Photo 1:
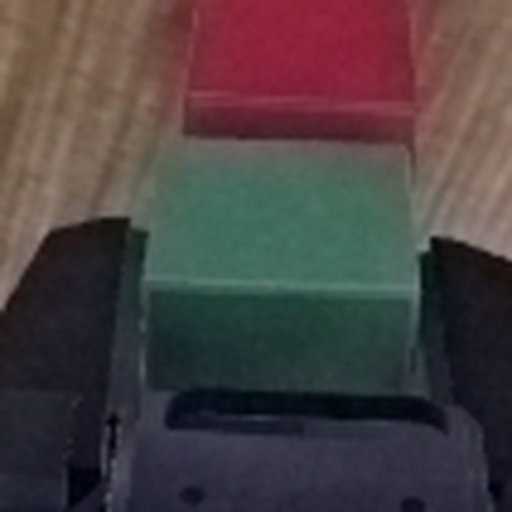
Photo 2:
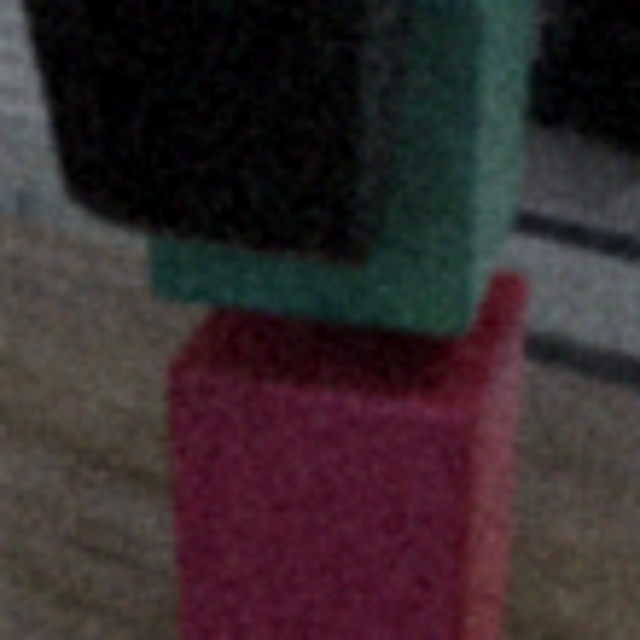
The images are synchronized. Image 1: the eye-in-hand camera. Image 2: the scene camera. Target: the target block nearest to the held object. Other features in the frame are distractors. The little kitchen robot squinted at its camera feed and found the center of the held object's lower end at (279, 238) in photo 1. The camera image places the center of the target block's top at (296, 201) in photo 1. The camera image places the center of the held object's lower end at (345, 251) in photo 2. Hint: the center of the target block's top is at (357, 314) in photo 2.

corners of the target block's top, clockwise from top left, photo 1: (182, 94), (422, 105), (403, 299), (177, 289)
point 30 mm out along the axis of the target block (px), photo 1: (292, 349)
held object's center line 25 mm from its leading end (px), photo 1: (276, 365)
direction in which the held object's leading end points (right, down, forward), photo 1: [0.07, -0.37, 0.92]
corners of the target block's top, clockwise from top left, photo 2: (259, 235), (531, 269), (478, 413), (160, 366)
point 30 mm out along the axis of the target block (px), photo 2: (362, 9)
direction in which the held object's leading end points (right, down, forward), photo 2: [-0.01, 0.87, 0.50]
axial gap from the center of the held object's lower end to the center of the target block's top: 6 mm
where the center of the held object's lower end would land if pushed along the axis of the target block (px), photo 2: (344, 303)
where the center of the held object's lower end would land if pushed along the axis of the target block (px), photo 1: (280, 212)
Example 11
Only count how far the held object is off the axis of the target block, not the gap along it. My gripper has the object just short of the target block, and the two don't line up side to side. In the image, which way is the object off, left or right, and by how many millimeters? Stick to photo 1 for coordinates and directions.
Left, 2 mm
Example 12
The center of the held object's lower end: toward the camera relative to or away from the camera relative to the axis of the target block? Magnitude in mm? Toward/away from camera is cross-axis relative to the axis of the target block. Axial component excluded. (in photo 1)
away, 2 mm
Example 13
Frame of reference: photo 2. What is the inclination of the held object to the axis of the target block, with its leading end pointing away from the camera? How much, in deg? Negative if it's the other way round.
1
